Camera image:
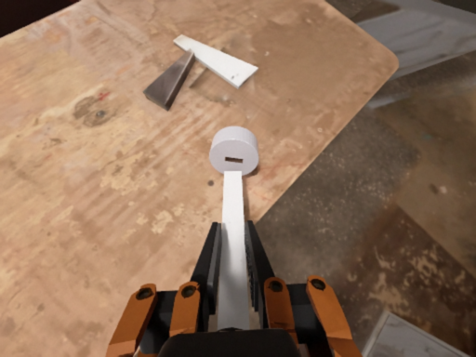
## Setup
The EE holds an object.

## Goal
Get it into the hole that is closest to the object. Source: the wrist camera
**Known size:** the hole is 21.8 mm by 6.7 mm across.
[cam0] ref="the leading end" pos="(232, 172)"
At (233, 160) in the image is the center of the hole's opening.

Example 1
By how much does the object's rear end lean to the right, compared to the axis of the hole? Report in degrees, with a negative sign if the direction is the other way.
3.9
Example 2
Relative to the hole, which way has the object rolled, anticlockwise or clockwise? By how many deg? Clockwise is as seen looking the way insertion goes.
7.7° anticlockwise
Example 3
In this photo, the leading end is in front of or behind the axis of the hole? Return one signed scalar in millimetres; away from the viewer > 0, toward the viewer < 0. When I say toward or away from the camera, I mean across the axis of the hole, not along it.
-0.7
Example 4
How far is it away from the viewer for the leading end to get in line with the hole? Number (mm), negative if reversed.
0.7
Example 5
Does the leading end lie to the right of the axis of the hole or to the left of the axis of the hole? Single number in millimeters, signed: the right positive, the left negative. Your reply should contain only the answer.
0.2
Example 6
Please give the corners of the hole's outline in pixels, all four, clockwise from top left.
(226, 157), (242, 159), (241, 162), (225, 160)
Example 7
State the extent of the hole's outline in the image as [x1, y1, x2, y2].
[225, 157, 242, 162]
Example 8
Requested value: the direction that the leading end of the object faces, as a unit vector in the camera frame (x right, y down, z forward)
[-0.02, -0.75, 0.66]
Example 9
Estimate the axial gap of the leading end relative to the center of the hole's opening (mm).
24.0
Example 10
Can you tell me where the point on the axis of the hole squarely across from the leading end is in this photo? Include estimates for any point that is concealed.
(232, 173)
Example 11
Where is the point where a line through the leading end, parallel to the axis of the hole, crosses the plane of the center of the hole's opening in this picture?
(234, 159)
